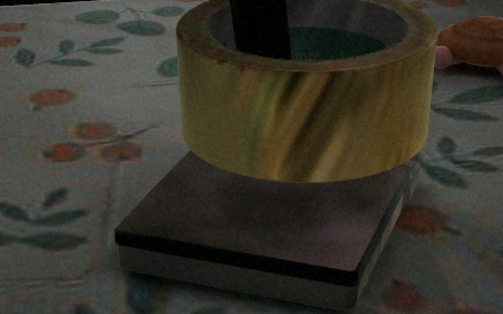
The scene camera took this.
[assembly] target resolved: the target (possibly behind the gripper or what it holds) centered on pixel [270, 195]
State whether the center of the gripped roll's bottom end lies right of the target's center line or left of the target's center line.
Right

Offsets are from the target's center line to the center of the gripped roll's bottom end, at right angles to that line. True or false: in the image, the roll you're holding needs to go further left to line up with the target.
True

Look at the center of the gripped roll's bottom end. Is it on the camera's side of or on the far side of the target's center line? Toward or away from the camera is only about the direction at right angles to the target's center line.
Far side

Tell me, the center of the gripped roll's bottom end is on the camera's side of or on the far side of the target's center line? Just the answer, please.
Far side

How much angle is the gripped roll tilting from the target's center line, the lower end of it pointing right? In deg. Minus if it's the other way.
0

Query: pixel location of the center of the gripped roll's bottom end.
(303, 127)

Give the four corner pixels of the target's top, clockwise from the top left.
(203, 133), (413, 163), (357, 274), (110, 230)

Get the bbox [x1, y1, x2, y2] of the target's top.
[110, 133, 413, 274]

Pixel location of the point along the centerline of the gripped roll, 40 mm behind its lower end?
(305, 31)

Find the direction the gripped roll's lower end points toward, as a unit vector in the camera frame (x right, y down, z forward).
[0.01, 0.82, 0.57]

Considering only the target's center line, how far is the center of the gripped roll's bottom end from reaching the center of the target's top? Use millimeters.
23.1 mm

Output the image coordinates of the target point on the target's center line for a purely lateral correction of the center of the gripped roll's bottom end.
(271, 142)

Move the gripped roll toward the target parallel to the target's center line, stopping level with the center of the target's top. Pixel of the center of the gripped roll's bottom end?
(301, 178)
